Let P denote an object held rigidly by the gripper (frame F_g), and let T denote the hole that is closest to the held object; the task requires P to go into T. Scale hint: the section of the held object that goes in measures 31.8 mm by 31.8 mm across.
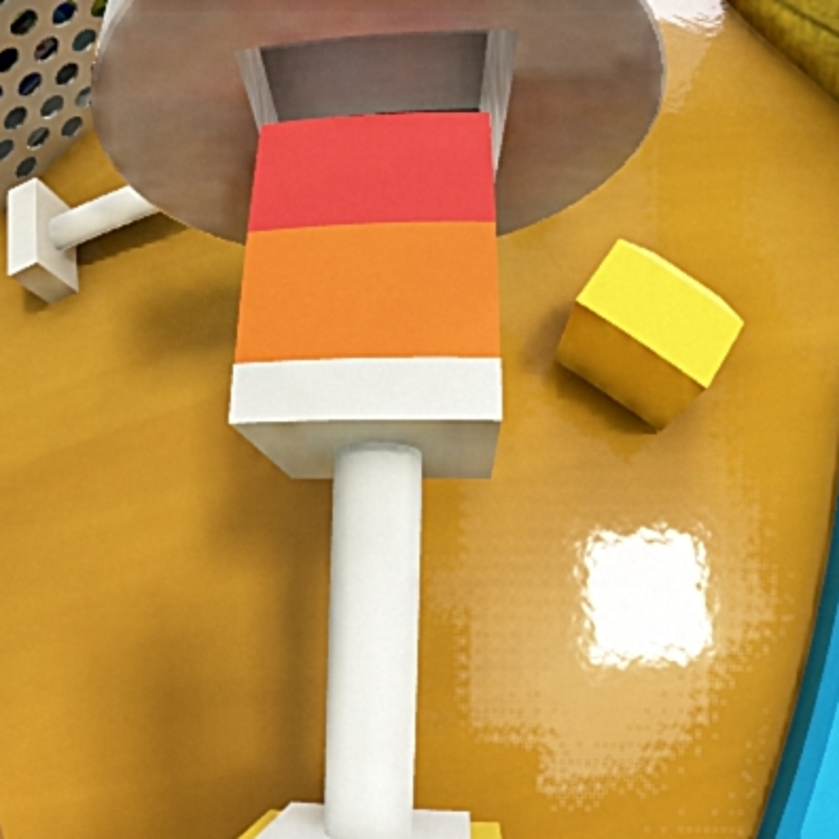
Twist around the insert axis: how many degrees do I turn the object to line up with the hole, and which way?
4°, clockwise
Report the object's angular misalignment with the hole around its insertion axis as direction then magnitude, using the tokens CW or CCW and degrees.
CCW 4
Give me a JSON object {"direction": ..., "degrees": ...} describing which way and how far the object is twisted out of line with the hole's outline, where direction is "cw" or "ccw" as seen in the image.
{"direction": "ccw", "degrees": 4}
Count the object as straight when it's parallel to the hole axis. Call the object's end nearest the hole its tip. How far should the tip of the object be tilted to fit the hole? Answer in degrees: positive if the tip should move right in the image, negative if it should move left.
-6°
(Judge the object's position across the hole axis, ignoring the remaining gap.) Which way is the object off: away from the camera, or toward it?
away
